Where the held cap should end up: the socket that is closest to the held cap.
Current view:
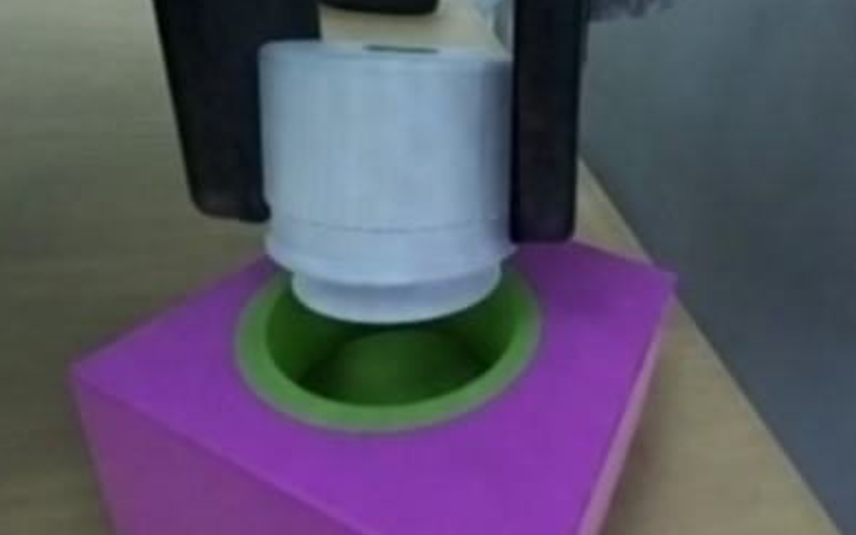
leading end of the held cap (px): (401, 273)
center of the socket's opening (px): (399, 311)
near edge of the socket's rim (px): (397, 405)
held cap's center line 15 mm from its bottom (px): (401, 161)
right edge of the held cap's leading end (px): (499, 268)
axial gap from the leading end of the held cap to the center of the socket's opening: 5.7 mm
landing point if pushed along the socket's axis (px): (401, 308)

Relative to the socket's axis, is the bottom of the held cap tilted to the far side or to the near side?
near side

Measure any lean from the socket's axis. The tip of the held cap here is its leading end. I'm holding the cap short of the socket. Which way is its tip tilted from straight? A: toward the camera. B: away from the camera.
A

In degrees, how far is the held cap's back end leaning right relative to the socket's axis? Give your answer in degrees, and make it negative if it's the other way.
-1
